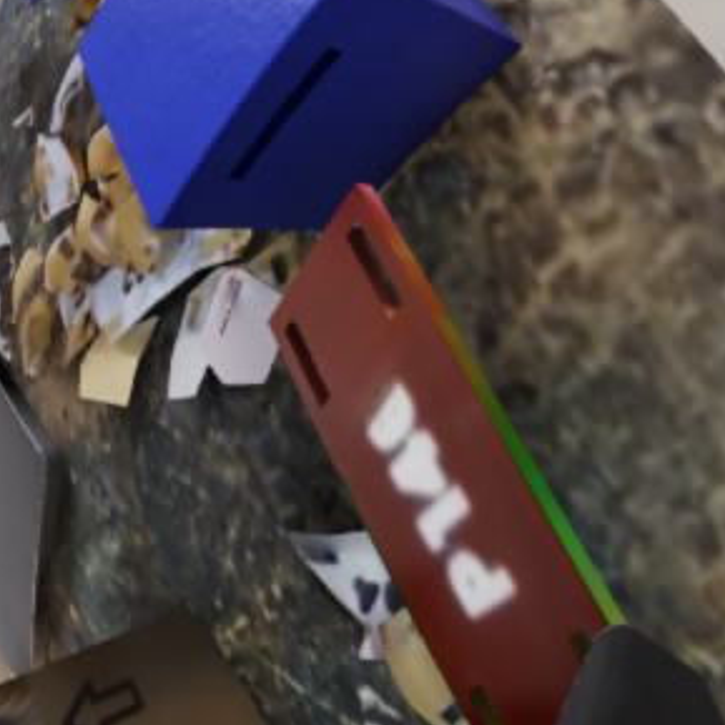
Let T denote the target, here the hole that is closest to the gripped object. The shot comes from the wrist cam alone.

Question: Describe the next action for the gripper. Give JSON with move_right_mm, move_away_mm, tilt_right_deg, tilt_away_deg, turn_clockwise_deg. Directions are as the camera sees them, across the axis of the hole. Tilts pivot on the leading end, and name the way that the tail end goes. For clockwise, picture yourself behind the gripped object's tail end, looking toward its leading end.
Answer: {"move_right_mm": 6.4, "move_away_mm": 2.0, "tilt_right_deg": 3, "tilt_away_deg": 9, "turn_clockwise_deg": 7}
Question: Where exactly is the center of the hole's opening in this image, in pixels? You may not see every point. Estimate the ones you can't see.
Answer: (280, 117)
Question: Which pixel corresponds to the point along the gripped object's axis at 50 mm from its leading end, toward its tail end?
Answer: (480, 573)
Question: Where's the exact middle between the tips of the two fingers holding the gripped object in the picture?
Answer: (559, 705)
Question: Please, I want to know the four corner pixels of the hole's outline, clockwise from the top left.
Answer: (328, 47), (343, 52), (241, 180), (226, 179)
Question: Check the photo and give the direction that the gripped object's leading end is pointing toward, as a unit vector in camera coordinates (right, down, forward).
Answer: [-0.48, -0.84, 0.23]
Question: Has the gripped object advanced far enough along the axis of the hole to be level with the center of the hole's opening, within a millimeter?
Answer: no
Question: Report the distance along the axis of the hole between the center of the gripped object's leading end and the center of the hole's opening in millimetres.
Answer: 26.5 mm
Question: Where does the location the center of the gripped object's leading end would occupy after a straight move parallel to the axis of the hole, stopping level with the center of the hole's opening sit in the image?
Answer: (242, 132)
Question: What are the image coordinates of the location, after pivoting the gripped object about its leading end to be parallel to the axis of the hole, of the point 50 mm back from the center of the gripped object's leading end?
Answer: (500, 564)
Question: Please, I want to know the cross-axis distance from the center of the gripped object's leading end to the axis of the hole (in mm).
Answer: 6.7 mm
